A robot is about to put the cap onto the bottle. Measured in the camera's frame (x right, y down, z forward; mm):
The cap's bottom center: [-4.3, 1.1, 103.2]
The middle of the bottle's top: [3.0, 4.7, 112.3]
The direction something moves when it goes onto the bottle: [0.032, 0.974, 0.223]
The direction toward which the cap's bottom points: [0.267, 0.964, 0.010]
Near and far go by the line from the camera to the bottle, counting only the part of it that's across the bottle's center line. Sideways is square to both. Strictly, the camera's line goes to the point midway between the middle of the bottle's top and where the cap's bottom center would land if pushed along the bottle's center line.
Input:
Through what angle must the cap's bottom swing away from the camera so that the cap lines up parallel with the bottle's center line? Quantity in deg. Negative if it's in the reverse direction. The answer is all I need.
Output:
12
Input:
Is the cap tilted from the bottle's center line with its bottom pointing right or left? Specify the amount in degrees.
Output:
14° right
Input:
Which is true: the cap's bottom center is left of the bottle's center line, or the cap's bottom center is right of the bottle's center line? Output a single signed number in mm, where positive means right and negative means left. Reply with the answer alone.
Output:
-7.2
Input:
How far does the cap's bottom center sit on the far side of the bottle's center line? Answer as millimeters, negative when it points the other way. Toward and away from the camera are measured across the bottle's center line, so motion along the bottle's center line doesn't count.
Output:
-8.0
